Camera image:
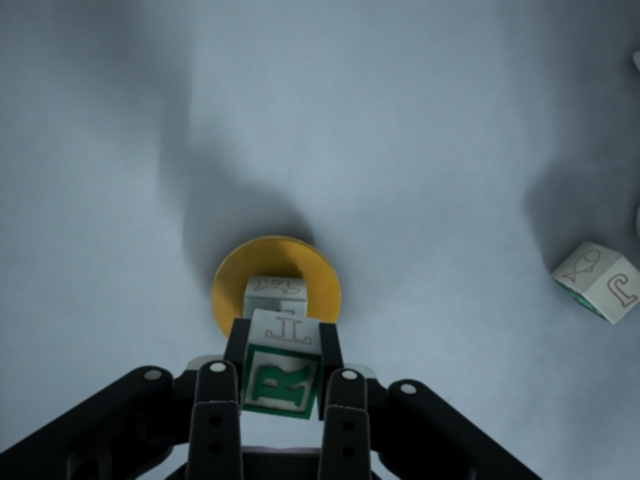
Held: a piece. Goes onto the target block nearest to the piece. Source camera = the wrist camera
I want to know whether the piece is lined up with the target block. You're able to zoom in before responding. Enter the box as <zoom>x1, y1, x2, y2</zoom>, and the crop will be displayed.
<zoom>200, 260, 340, 400</zoom>
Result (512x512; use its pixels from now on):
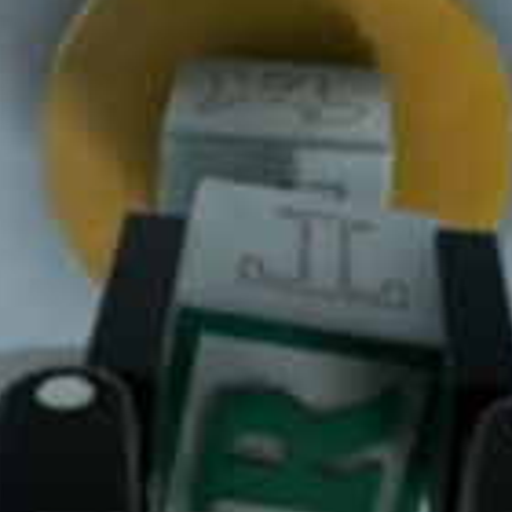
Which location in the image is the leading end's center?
(301, 303)
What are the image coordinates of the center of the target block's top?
(270, 245)
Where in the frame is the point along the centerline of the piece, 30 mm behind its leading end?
(294, 450)
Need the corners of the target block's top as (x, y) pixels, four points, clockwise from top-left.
(159, 131), (395, 145), (376, 354), (148, 343)
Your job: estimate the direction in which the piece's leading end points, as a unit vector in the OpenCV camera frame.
[-0.06, -0.28, 0.96]
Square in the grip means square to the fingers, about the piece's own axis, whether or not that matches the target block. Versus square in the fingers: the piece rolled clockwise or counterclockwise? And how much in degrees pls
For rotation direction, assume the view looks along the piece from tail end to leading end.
clockwise, 7°
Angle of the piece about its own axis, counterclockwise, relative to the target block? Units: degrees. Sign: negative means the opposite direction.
-7
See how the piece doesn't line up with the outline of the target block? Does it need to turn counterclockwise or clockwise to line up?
counterclockwise
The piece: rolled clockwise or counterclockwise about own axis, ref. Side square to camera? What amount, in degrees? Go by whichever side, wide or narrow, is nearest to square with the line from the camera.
clockwise, 8°
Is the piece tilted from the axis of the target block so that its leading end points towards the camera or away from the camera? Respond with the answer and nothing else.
towards
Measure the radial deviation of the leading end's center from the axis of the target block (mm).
4.5 mm
